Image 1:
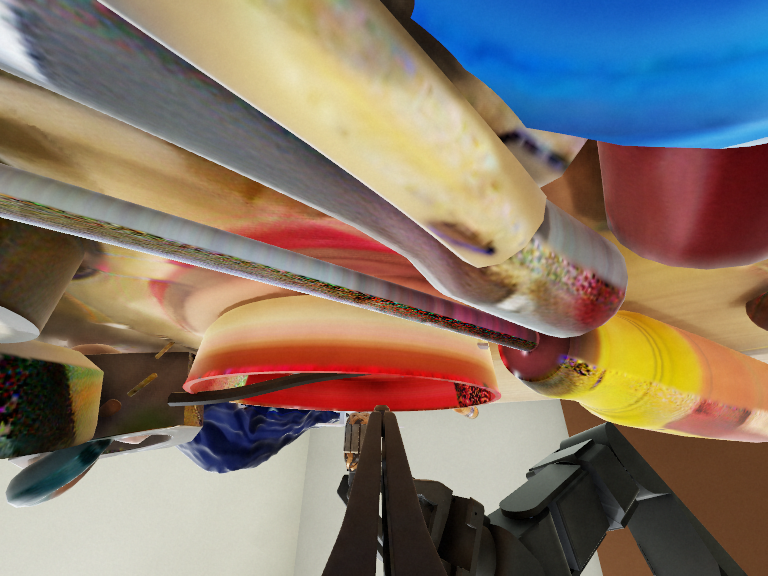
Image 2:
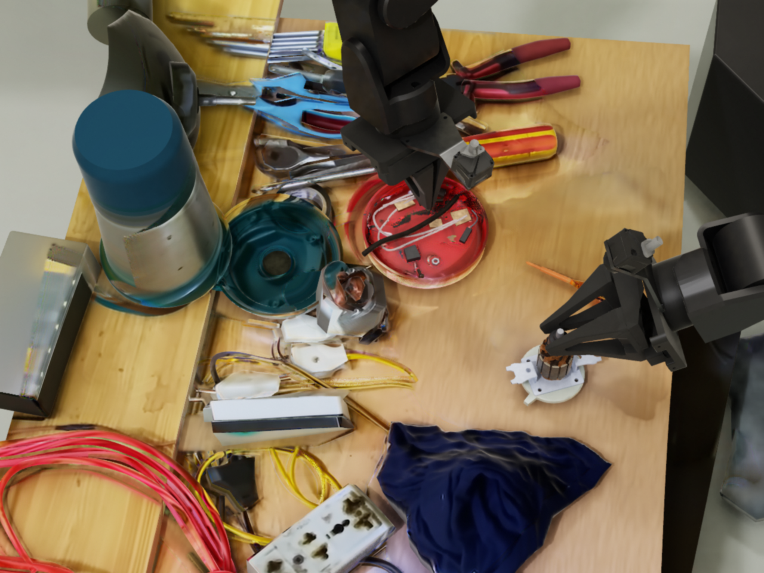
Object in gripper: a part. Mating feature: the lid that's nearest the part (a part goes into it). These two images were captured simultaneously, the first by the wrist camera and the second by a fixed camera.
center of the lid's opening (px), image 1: (349, 399)
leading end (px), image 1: (381, 405)
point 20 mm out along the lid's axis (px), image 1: (346, 458)
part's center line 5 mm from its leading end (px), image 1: (381, 420)
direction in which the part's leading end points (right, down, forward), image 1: [0.02, -0.86, 0.52]
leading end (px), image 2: (428, 209)
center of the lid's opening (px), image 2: (425, 226)
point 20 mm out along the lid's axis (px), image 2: (426, 214)
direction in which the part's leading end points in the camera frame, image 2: [0.03, 0.55, 0.83]
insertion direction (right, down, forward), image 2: [-0.01, 0.51, 0.86]
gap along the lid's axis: 3.0 mm
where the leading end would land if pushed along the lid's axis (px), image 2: (428, 211)
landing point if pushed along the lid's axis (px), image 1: (381, 396)
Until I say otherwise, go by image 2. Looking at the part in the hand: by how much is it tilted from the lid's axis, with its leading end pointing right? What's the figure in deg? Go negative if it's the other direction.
3
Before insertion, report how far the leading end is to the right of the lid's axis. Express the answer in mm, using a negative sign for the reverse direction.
2.0
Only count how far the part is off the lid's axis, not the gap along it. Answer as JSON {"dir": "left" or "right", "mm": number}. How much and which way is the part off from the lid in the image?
{"dir": "right", "mm": 2.0}
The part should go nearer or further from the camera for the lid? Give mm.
Nearer, 16.1 mm.
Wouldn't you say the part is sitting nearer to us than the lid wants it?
No
